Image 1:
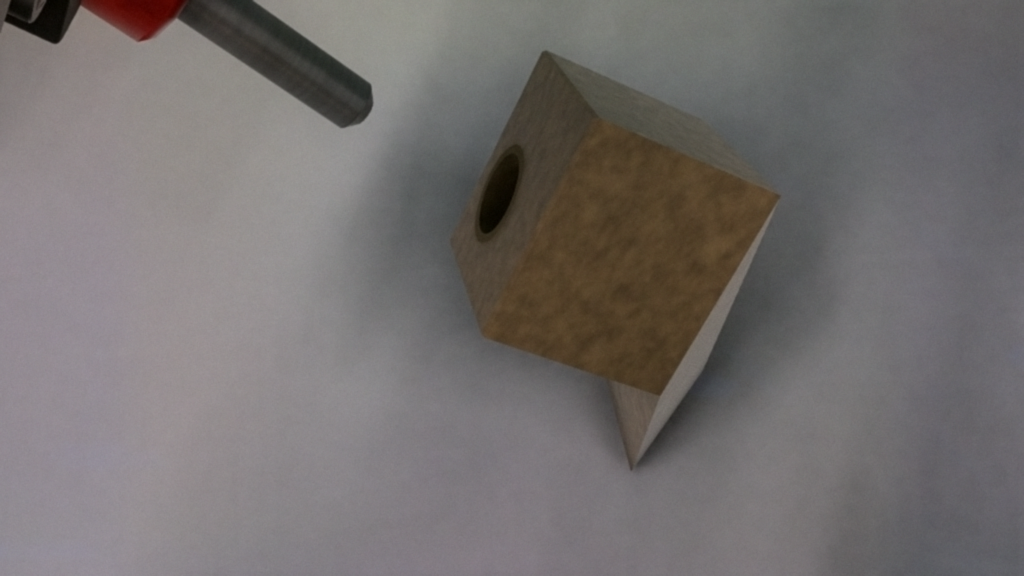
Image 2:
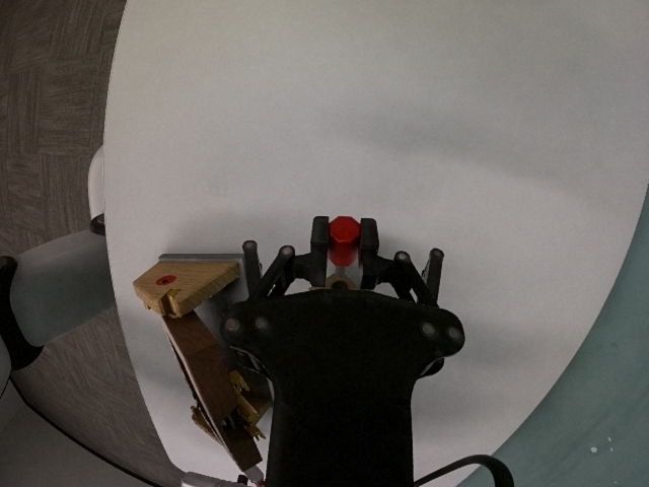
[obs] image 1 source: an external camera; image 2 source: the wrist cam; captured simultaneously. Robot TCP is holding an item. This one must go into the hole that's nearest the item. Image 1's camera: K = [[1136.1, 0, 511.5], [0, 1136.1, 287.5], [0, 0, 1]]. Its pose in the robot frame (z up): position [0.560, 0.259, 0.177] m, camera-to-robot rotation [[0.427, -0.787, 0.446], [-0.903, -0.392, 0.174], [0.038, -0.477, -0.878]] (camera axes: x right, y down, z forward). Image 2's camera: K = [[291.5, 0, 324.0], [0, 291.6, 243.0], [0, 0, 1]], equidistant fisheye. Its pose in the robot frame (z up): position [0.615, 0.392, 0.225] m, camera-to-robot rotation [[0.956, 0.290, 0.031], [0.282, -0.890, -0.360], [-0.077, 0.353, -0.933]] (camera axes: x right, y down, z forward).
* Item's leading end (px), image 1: (364, 112)
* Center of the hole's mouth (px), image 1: (498, 193)
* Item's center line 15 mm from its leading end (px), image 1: (268, 46)
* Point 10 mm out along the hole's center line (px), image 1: (434, 168)
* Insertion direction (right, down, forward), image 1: [0.88, 0.31, 0.36]
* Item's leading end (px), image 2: (339, 273)
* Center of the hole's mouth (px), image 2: (339, 287)
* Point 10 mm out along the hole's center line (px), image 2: (339, 279)
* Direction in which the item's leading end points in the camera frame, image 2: [0.00, 0.49, 0.87]
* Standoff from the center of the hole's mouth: 22 mm
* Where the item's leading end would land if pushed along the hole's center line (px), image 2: (340, 293)
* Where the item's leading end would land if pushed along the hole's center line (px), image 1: (515, 171)
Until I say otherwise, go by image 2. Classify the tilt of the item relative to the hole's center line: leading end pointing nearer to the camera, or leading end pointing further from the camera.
Further
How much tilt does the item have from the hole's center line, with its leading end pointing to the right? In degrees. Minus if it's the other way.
-4
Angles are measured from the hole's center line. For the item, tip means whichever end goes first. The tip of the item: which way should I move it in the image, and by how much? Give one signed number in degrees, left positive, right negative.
-4°
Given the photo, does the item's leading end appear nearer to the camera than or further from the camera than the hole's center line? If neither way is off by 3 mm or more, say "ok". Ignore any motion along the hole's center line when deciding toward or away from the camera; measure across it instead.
Nearer
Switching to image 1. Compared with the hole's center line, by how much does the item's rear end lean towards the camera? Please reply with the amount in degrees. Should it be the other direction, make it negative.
9
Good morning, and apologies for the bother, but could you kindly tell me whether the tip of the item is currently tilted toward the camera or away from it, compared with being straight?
Away
